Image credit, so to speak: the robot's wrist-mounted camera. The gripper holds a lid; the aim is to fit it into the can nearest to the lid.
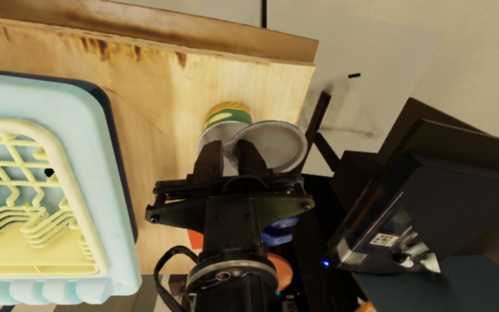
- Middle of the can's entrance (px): (231, 152)
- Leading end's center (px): (266, 146)
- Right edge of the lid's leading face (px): (300, 142)
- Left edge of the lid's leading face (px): (232, 150)
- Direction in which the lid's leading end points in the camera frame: [-0.08, -0.73, 0.68]
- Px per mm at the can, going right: 1.1
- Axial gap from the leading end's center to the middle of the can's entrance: 10.7 mm
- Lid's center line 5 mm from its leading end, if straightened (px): (267, 149)
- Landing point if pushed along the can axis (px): (264, 140)

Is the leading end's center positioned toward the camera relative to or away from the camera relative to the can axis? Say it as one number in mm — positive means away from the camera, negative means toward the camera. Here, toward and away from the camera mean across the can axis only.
-8.7

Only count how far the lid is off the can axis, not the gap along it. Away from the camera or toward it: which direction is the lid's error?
Toward the camera.

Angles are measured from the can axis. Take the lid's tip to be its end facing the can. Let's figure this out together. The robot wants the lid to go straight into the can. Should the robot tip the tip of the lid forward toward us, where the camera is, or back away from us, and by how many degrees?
Back away from us, 13 degrees.

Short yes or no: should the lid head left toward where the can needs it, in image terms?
Yes
